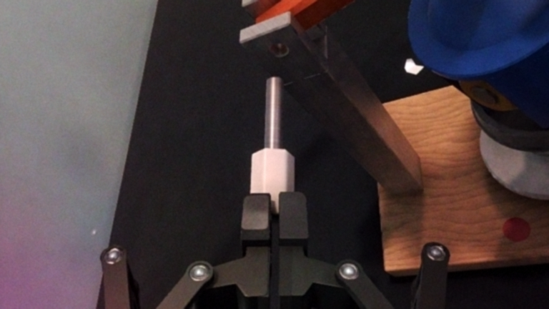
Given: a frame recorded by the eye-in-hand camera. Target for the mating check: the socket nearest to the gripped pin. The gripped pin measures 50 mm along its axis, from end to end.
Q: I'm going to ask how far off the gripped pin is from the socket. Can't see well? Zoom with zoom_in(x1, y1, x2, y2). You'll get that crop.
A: zoom_in(180, 0, 330, 150)
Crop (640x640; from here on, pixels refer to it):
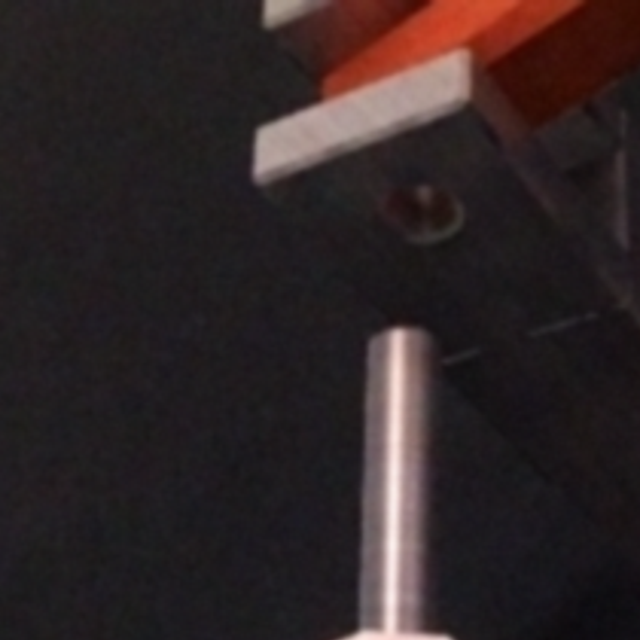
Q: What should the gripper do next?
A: Tilt the gripped pin's back end 6.5 degrees toward the camera, pivoting on its leading end. Move the gripped pin 1 mm right and 5 mm toward the camera. Then guide it straight in.
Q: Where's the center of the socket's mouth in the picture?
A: [418, 213]
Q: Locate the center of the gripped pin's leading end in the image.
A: [405, 337]
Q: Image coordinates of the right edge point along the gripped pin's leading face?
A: [441, 338]
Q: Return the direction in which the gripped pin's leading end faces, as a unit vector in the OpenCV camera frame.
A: [0.02, -0.94, 0.33]
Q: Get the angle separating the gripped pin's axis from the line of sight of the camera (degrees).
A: 61.8 degrees
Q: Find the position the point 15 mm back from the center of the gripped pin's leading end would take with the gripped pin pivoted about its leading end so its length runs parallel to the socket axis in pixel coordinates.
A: [400, 494]
